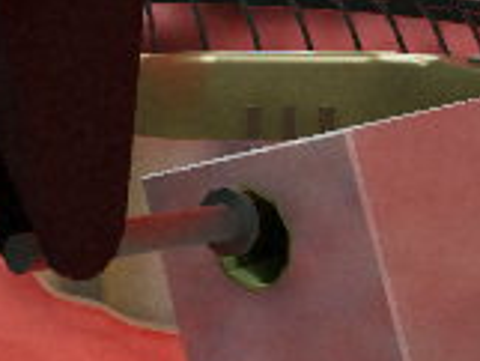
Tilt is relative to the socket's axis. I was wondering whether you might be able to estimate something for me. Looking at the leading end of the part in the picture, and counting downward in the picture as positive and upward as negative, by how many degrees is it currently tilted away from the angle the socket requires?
+4°
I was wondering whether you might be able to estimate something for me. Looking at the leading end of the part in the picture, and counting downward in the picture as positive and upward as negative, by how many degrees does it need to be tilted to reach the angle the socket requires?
-4°
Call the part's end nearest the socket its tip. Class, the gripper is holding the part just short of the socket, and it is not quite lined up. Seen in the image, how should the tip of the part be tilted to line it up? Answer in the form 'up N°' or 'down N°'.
up 4°
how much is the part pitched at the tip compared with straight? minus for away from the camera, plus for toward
-2°
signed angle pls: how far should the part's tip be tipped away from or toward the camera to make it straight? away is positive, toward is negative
-2°
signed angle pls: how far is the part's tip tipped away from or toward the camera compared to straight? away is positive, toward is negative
+2°
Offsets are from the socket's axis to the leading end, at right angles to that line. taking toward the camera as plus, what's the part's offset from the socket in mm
+1.0 mm
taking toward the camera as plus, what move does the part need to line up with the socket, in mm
-1.0 mm
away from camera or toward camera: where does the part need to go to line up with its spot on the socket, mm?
away from camera, 1.0 mm
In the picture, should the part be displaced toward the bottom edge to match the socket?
Yes
